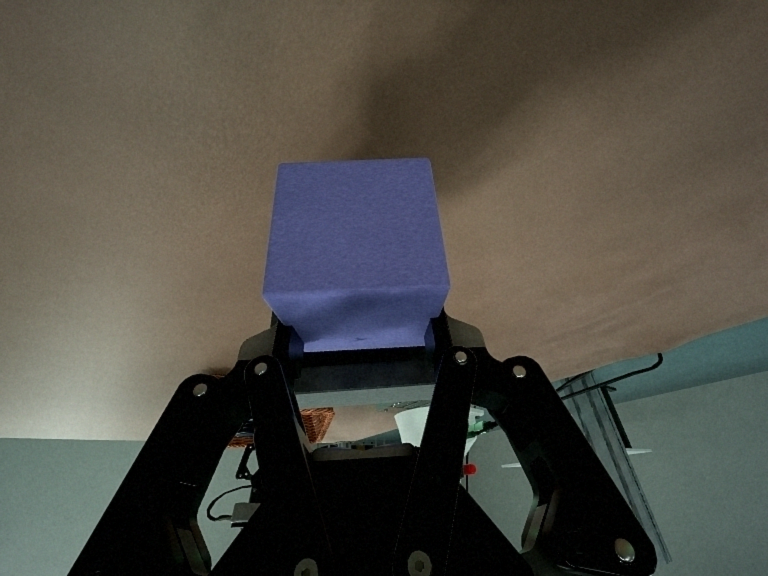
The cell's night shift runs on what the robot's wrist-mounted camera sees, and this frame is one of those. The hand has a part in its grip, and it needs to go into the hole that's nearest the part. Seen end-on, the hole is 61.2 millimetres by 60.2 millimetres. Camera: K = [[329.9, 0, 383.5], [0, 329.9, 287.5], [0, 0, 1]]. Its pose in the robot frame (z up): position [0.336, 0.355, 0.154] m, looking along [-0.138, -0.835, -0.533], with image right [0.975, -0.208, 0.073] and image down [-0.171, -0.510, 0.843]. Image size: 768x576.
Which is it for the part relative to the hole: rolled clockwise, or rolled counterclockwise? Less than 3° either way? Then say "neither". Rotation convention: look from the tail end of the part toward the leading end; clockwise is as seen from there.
neither
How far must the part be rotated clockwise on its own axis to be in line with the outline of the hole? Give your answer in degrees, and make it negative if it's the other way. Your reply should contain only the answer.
-0.8
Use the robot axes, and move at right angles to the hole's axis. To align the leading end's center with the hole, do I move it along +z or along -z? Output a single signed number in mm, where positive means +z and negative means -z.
3.5
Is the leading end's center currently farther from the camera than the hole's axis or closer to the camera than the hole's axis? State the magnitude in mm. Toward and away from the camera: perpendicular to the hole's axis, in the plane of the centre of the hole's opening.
2.4 mm farther
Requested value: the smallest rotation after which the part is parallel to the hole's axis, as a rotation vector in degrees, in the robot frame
[-5, 1, 1]
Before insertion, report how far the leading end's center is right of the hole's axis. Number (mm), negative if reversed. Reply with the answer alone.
8.7
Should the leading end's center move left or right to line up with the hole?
Left
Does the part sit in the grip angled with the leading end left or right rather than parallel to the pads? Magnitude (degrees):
0.3° right
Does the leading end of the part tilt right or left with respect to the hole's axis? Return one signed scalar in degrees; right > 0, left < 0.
-0.2
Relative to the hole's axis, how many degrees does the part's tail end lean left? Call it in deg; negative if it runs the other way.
-0.2
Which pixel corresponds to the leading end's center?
(364, 294)
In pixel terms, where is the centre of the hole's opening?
(350, 310)
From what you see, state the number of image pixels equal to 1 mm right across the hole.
1.9
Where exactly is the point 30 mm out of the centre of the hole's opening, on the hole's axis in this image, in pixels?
(343, 279)
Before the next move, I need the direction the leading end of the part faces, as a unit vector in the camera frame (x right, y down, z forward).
[0.00, 0.45, 0.89]
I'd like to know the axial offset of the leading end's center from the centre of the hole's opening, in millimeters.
9.7
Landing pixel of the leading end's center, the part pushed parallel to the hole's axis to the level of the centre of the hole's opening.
(365, 303)
